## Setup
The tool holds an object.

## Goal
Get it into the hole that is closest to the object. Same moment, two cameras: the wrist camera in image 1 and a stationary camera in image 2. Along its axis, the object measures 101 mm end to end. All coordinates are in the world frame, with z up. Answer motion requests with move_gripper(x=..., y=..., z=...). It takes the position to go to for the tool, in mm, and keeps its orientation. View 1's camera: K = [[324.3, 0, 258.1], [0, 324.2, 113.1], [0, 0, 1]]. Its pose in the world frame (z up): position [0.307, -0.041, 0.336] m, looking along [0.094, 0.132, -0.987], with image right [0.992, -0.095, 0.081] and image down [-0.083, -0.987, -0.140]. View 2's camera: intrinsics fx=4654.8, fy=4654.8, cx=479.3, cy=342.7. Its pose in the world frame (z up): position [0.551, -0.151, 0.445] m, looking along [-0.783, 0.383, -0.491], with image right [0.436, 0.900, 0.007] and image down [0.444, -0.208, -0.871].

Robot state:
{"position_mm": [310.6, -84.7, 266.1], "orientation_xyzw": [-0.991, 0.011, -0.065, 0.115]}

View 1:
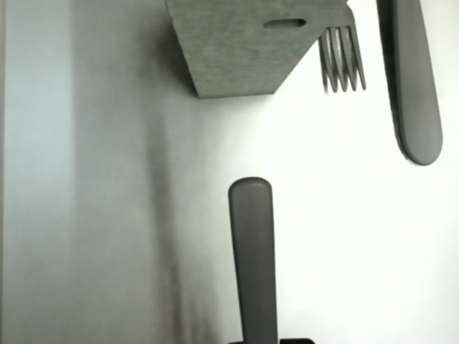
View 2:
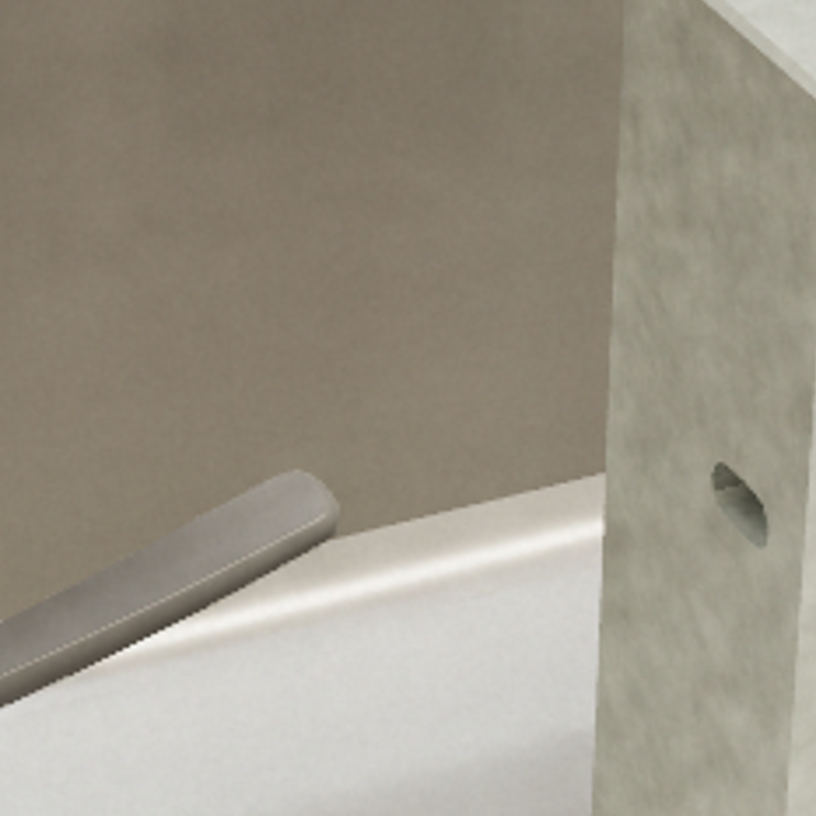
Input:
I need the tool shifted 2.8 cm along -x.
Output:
move_gripper(x=282.6, y=-84.7, z=266.1)
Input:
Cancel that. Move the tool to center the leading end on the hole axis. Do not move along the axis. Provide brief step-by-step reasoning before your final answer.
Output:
Now at [310.6, -84.7, 266.1]
Move by [8.9, 0.0, -2.7]
x: 310.6 + 8.9 = 319.5
y: -84.7 + 0.0 = -84.7
z: 266.1 - 2.7 = 263.4
Answer: move_gripper(x=319.5, y=-84.7, z=263.4)
